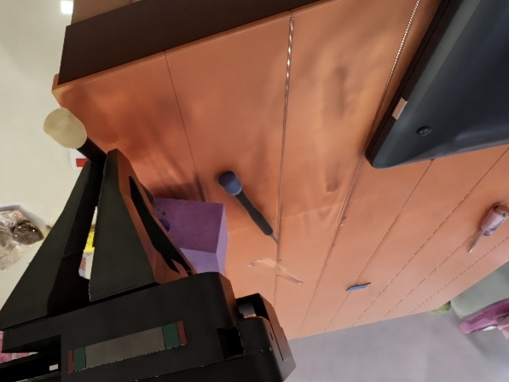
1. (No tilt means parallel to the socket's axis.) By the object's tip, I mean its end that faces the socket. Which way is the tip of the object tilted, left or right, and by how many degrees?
Right, 14 degrees
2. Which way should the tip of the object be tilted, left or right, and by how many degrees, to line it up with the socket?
Left, 14 degrees
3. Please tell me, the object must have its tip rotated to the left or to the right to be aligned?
To the left.
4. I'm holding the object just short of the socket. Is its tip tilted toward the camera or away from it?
Away from the camera.
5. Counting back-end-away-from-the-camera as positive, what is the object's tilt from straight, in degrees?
-6 degrees
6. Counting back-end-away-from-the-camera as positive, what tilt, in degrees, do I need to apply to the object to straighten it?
6 degrees
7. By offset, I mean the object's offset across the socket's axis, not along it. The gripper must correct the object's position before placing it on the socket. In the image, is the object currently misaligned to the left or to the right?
To the right
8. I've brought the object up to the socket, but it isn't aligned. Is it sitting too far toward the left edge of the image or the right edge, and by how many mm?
The right edge, 6.6 mm
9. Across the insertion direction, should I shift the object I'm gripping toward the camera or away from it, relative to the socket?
I should shift it toward the camera.
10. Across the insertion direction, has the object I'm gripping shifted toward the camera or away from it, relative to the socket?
It has shifted away from the camera.
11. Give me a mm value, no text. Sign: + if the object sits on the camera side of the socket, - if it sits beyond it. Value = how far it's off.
-6.7
